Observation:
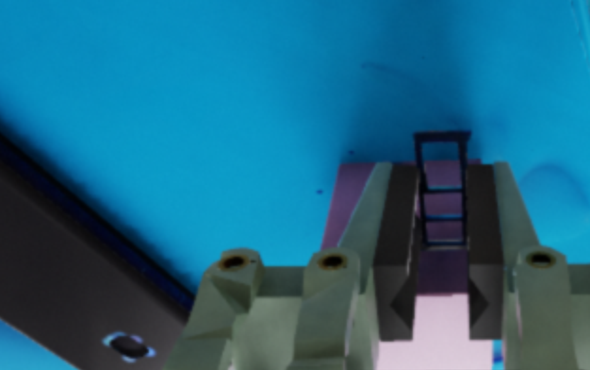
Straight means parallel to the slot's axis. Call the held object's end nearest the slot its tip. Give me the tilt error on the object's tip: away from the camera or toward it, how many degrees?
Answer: Toward the camera, 5°

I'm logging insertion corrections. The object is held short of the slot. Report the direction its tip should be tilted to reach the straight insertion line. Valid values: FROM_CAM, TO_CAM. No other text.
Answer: FROM_CAM

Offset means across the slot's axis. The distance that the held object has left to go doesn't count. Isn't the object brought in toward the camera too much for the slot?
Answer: Yes
